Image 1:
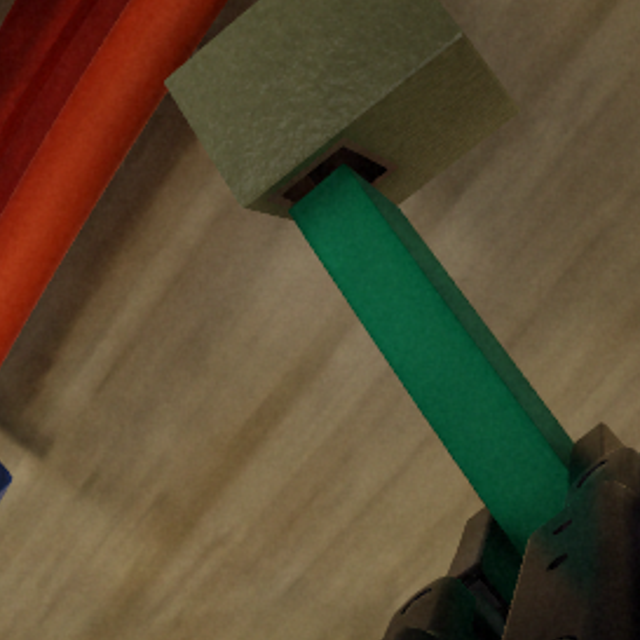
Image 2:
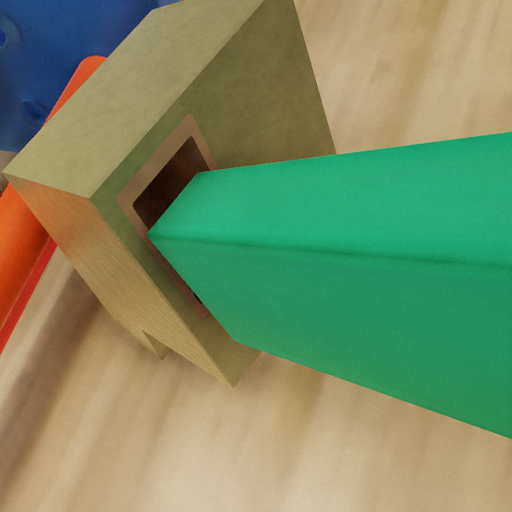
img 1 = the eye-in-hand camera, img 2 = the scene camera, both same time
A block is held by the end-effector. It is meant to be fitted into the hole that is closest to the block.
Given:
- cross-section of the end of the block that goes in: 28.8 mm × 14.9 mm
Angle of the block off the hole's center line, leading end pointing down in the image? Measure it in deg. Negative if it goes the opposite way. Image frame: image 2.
9
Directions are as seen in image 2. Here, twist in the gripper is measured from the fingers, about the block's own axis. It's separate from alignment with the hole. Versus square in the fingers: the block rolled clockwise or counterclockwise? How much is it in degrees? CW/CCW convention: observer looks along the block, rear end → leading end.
Clockwise, 1°
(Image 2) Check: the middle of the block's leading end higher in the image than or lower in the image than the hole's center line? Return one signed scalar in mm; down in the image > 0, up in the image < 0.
4.4
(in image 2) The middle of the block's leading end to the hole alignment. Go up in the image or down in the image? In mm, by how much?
Up, 4.4 mm
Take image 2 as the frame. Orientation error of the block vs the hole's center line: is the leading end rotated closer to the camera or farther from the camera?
Farther
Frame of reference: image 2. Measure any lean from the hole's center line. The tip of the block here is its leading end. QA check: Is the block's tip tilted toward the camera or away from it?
The tip is tilted 10° away from the camera.
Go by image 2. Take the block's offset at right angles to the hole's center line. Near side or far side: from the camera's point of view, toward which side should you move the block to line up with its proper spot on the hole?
Near side
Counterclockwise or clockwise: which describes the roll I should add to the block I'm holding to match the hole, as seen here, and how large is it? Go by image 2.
Counterclockwise, 2°.
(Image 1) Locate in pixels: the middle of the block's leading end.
(346, 208)
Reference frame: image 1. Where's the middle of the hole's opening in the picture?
(337, 182)
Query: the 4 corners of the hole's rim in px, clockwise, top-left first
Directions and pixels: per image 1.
(278, 196), (342, 145), (389, 169), (333, 212)
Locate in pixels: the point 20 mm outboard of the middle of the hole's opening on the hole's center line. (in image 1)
(391, 261)
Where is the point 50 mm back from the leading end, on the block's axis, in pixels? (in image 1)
(481, 399)
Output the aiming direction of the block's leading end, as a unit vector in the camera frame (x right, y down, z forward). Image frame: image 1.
[-0.53, -0.71, 0.46]
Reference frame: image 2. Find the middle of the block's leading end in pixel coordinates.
(216, 260)
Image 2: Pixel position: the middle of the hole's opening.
(196, 227)
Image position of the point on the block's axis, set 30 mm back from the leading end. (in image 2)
(427, 289)
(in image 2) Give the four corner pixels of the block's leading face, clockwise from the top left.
(196, 171), (278, 282), (234, 342), (143, 234)
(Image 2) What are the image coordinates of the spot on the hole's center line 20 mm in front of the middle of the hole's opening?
(310, 261)
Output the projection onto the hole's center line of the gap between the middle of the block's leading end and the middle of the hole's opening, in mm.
4.2 mm
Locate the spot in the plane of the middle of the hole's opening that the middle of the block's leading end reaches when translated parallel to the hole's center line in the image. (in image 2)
(197, 253)
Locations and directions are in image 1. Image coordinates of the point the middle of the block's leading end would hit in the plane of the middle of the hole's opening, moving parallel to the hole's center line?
(335, 192)
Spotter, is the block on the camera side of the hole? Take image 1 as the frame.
No
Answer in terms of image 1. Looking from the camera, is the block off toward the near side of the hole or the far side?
Far side
